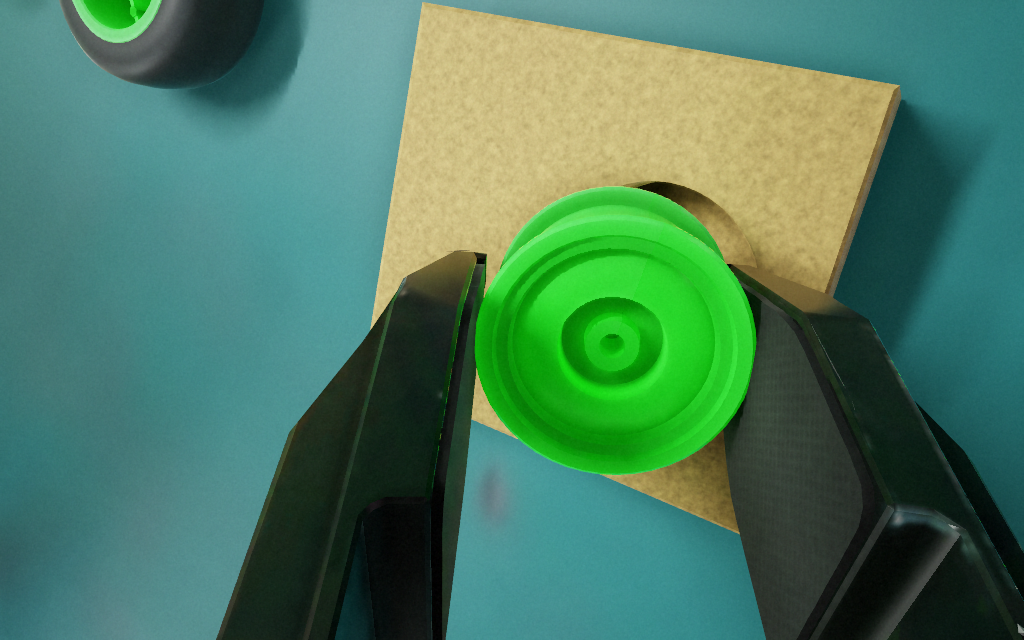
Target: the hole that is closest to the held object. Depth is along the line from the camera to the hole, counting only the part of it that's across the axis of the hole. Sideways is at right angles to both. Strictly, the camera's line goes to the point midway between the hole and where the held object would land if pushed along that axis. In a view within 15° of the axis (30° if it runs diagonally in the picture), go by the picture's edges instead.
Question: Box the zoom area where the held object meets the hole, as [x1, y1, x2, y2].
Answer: [410, 20, 840, 450]
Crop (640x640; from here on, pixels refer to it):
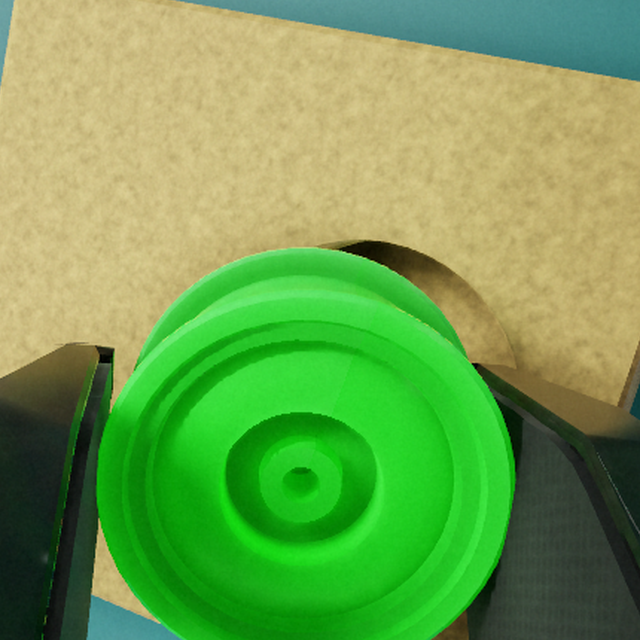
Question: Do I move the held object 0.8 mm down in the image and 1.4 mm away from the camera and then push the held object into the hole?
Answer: Not yet. That move goes the wrong way. Tilt the held object's back end 17° up in the image and 15° away from the camera, pivoting on its leading end. Move the held object 0.8 mm down in the image and 1.4 mm toward the camera. Then guide it straight in.
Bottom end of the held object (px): (299, 419)
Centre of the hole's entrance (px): (354, 403)
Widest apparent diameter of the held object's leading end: 348 px
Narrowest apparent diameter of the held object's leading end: 327 px
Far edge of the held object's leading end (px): (153, 496)
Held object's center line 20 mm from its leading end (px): (301, 494)
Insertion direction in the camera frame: [0.46, -0.17, 0.87]
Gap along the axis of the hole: 12.8 mm
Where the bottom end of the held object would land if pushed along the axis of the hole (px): (340, 401)
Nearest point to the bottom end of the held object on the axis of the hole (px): (314, 420)
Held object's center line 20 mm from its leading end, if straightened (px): (215, 454)
